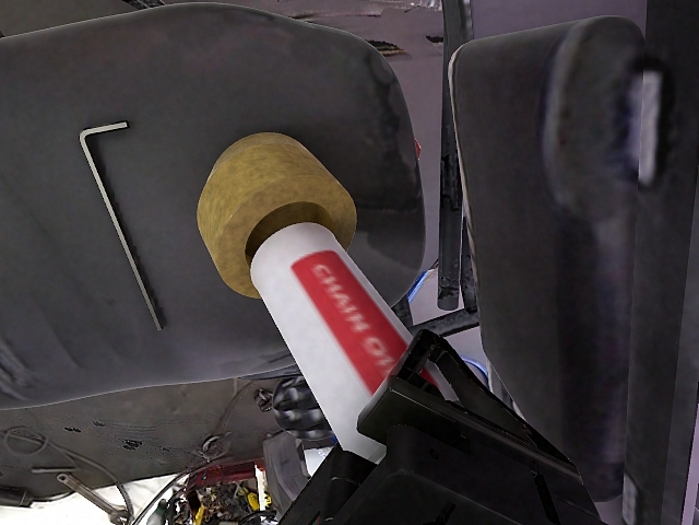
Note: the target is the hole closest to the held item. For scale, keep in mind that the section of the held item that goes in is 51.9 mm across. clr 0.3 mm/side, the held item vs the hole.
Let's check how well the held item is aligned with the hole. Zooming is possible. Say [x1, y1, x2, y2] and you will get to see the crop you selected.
[200, 150, 480, 430]
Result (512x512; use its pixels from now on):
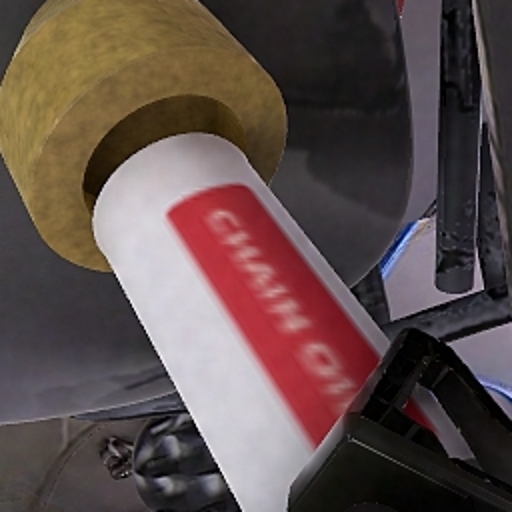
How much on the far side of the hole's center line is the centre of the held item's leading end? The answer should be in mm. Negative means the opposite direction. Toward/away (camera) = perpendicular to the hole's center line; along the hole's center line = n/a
9.1
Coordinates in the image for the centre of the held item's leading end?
[173, 202]
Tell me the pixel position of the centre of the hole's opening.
[168, 170]
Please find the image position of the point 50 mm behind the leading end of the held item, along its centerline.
[250, 318]
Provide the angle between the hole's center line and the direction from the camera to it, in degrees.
45°
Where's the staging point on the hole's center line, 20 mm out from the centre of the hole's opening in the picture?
[196, 211]
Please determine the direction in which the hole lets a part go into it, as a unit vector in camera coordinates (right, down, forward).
[-0.49, -0.62, 0.62]
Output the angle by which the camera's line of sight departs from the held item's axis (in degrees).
48°
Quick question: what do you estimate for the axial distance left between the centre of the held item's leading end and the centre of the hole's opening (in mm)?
3.5 mm
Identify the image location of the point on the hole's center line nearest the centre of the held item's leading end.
[172, 177]
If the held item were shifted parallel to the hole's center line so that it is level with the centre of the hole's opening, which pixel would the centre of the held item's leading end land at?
[168, 195]
